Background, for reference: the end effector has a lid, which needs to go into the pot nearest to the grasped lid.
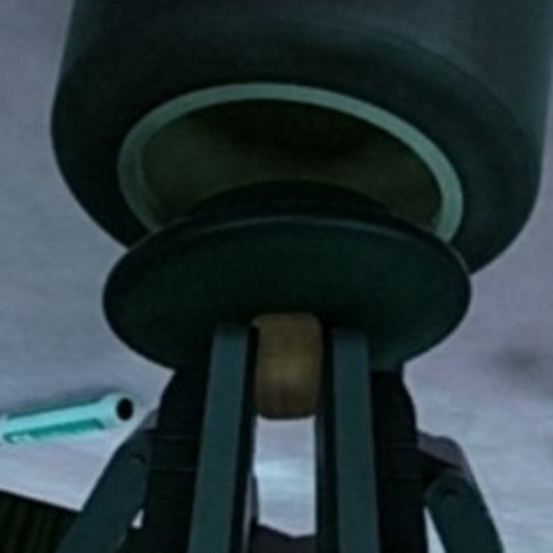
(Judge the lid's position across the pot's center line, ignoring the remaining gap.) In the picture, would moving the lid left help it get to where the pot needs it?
Yes
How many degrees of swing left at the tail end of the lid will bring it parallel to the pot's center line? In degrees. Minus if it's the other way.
9
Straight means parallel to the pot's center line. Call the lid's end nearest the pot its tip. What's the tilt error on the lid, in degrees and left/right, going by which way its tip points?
9° left
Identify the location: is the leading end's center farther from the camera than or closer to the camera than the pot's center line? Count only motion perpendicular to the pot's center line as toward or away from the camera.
farther
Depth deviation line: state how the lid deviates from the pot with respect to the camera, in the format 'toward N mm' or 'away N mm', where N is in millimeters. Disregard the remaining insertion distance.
away 6.0 mm
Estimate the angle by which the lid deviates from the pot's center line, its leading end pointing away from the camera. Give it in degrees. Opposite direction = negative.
1
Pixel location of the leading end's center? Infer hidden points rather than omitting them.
(286, 248)
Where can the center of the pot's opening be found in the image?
(286, 203)
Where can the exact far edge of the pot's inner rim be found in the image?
(276, 277)
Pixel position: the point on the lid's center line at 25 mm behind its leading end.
(290, 387)
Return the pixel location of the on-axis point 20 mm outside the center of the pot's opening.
(271, 307)
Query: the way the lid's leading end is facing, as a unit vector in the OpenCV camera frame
[-0.03, -0.77, 0.64]
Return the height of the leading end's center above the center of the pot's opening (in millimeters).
5.5 mm
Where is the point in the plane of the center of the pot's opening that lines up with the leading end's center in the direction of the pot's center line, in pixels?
(290, 222)
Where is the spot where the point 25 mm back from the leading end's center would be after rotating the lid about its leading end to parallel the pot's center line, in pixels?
(266, 387)
